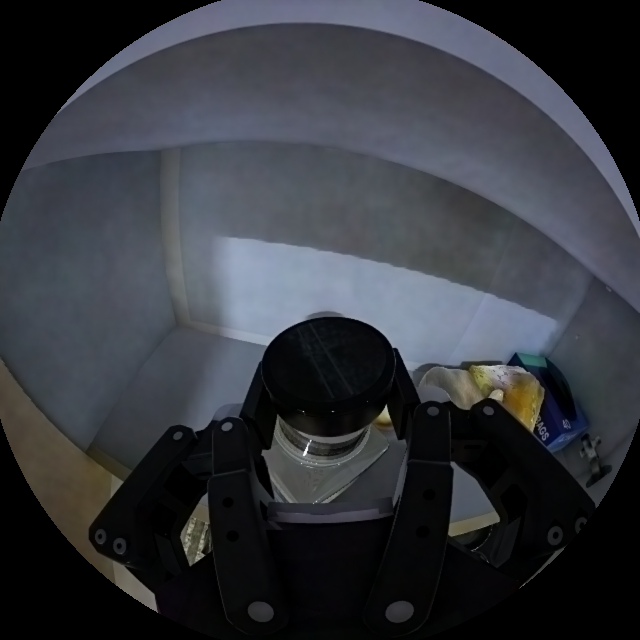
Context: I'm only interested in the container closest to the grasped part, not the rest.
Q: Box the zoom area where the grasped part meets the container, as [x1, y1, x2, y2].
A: [220, 300, 450, 530]
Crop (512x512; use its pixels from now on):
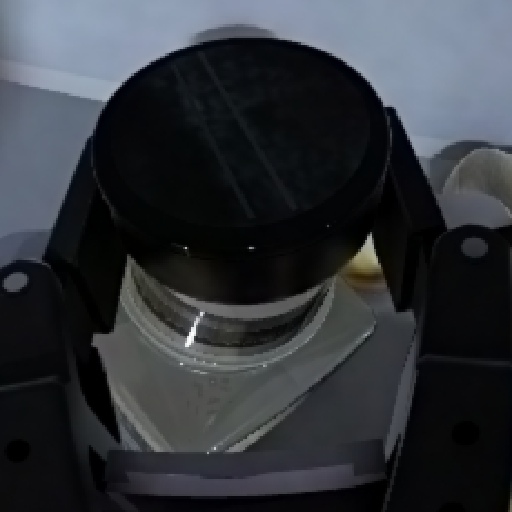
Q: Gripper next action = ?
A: Swing the grasped part's upper end 14° right and 4° away from the camera, pivoting on its bottom. Move the grasped part 1.4 mm right. Then slide it straight on.
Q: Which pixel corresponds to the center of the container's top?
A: [238, 227]
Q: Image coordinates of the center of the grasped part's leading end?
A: [244, 187]
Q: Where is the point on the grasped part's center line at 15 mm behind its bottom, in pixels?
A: [240, 136]
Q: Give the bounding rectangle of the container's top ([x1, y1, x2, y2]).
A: [129, 148, 343, 326]
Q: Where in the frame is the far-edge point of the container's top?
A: [261, 153]
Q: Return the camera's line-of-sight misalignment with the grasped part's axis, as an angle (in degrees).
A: 39°
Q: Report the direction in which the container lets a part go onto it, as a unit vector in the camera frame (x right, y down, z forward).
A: [-0.16, 0.81, 0.57]
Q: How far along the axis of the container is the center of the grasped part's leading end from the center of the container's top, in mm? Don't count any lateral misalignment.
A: 13.6 mm
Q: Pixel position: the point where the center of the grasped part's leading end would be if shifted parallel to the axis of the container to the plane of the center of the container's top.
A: [233, 224]
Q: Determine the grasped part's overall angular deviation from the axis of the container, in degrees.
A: 14°
